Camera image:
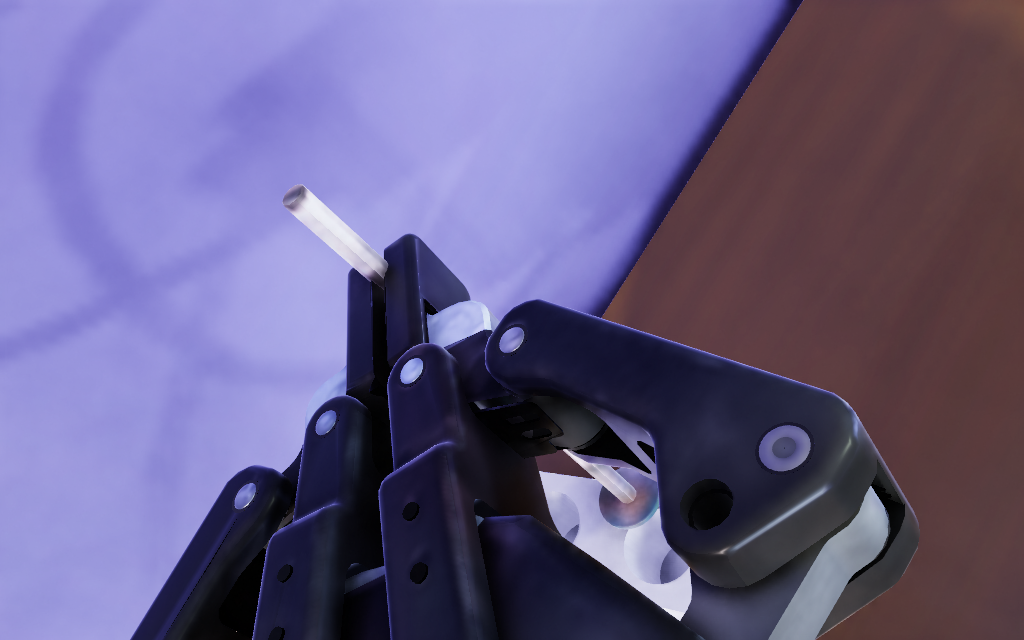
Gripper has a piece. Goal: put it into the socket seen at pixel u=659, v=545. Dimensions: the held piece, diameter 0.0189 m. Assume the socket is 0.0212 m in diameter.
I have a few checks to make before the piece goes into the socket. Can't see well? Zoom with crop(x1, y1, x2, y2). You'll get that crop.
crop(510, 350, 800, 640)
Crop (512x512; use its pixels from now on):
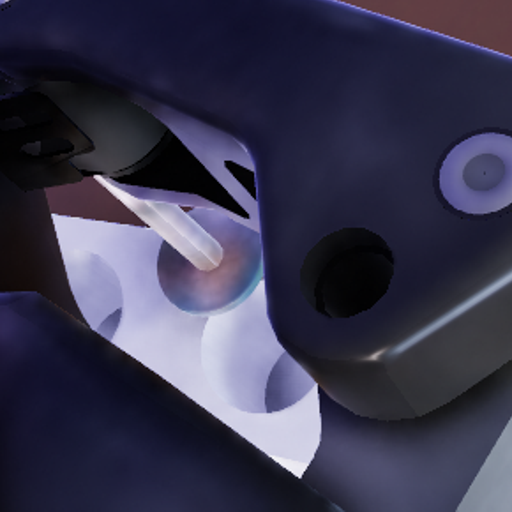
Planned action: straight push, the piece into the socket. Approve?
No. Tilt the piece's tail end 3° right and 4° down in the image, pivoting on its leading end. Shift the piece 4.3 mm right and 12.4 mm down in the image. Then guide it straight in.
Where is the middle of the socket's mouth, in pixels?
[263, 345]
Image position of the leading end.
[214, 260]
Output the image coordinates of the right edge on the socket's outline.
[328, 333]
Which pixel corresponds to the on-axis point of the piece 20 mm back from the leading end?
[155, 208]
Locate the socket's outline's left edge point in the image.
[200, 356]
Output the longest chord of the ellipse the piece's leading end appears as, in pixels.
119 px
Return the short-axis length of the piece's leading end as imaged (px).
99 px
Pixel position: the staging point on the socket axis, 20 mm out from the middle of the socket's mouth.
[214, 304]
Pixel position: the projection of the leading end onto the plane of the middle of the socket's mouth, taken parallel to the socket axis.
[231, 275]
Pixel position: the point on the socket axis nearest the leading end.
[246, 331]
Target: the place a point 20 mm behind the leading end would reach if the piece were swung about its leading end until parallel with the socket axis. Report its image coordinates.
[162, 215]
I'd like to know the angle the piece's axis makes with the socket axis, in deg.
5°
